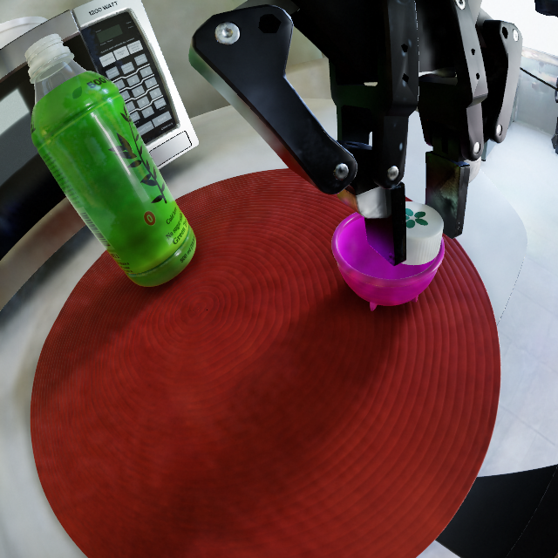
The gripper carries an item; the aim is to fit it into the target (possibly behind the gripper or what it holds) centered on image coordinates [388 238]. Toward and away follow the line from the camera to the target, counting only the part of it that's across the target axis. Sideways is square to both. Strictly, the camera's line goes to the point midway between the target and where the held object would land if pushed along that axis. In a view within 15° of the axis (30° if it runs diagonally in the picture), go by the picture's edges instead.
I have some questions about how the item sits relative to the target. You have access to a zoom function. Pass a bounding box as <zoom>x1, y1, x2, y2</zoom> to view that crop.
<zoom>290, 180, 530, 420</zoom>
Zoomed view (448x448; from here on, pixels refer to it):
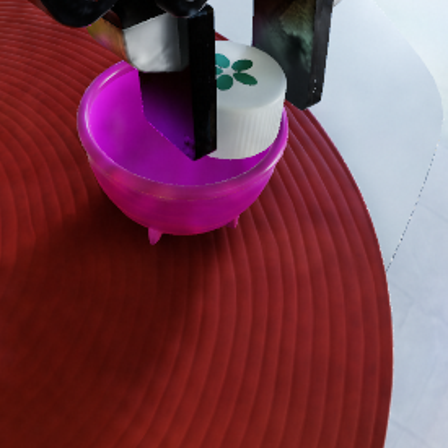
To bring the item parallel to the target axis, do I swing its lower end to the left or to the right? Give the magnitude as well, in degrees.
0°
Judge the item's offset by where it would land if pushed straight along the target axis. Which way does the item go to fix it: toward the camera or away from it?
Away from the camera, 5.0 mm.
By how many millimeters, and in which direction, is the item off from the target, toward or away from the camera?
5.0 mm toward the camera
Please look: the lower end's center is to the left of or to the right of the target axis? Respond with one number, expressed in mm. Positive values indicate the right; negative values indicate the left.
+11.4
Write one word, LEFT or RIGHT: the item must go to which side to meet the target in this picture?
LEFT
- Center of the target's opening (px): (183, 109)
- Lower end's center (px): (224, 120)
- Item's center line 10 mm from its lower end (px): (227, 90)
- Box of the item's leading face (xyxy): [169, 86, 278, 161]
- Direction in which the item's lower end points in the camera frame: [0.24, 0.66, 0.71]
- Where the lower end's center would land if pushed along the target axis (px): (223, 125)
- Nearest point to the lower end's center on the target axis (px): (183, 104)
